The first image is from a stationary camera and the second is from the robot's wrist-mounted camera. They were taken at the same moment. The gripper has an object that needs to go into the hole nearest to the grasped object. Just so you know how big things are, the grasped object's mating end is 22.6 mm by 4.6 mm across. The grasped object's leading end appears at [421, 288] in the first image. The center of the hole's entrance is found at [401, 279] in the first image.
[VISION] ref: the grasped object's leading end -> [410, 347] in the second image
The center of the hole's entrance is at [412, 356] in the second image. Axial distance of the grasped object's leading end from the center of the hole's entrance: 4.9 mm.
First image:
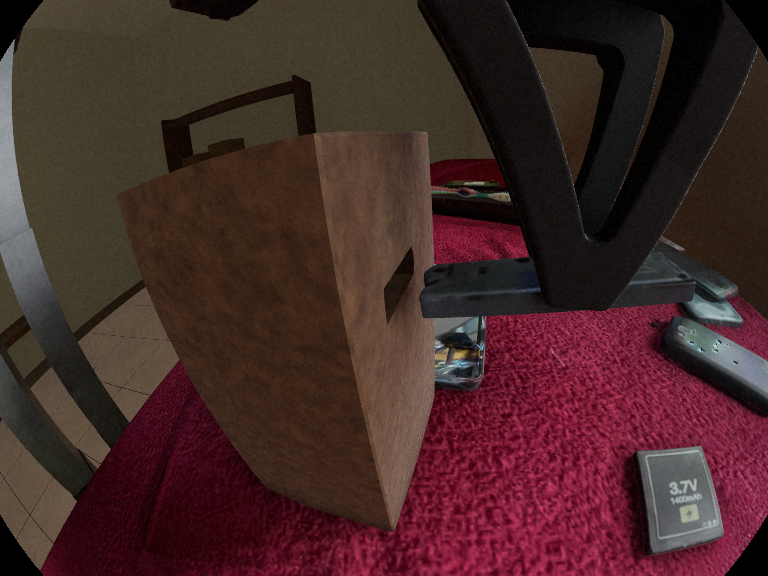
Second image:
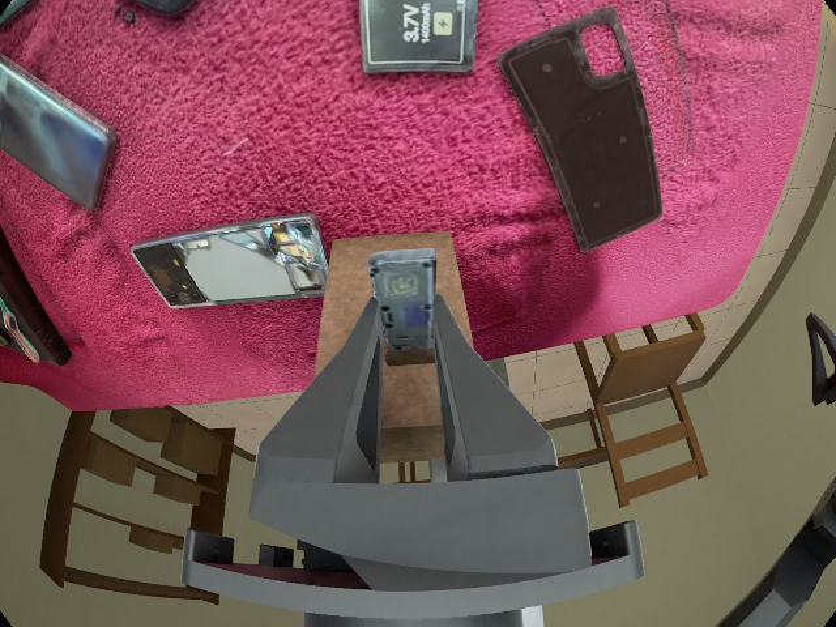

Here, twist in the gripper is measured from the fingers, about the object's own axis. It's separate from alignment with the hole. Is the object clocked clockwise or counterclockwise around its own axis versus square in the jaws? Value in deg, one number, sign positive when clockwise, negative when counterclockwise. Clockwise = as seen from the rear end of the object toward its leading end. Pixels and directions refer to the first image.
0
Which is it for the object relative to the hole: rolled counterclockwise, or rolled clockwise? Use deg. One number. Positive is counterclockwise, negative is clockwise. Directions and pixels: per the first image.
-2
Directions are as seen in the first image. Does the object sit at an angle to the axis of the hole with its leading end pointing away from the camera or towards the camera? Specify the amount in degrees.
Away, 3°
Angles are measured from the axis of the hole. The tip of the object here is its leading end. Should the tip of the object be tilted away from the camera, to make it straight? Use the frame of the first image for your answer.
No
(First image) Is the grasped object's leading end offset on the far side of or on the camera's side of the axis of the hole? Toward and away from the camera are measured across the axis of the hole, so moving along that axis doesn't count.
Far side
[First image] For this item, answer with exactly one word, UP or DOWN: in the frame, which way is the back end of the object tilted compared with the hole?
UP
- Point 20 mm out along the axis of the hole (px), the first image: [484, 284]
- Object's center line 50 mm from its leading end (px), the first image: [621, 274]
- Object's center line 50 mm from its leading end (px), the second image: [403, 285]
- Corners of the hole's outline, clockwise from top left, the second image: [384, 350], [439, 347], [441, 362], [384, 366]
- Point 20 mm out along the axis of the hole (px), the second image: [410, 332]
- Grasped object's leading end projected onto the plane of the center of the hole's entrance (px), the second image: [411, 352]
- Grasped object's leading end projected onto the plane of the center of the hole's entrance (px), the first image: [402, 287]
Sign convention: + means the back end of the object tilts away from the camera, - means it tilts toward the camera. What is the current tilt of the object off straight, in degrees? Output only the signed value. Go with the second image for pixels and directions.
-8
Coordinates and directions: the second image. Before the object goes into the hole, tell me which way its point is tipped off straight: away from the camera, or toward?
Away
